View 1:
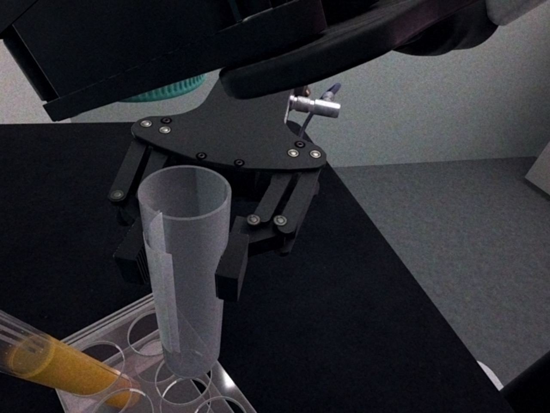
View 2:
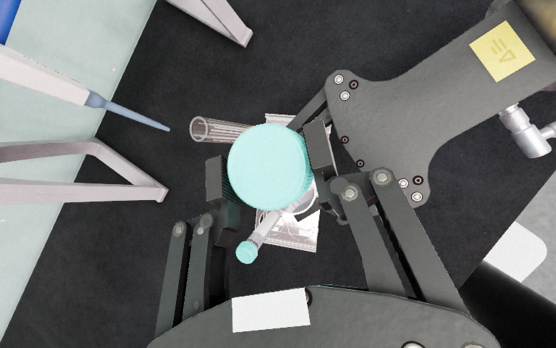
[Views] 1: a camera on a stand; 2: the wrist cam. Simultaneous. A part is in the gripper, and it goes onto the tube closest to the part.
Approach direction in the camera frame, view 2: [0.20, -0.05, 0.98]
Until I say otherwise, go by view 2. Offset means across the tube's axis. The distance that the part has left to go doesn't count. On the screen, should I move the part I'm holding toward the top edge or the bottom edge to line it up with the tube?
bottom
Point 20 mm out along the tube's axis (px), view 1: (183, 131)
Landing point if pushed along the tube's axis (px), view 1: (152, 172)
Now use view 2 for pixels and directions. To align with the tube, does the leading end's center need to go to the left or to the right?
Right
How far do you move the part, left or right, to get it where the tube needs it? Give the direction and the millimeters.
2.7 mm right
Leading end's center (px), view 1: (141, 74)
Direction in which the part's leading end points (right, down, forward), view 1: [-0.07, 0.75, 0.66]
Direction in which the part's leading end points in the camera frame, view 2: [0.27, -0.04, 0.96]
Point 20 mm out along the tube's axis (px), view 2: (285, 195)
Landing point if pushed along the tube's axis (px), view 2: (286, 166)
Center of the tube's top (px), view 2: (291, 190)
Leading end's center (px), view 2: (275, 167)
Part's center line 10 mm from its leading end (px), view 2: (268, 167)
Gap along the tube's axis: 31.4 mm
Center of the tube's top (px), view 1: (185, 189)
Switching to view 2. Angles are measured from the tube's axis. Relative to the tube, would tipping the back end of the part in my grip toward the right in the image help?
Yes
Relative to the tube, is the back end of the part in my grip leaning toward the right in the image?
No
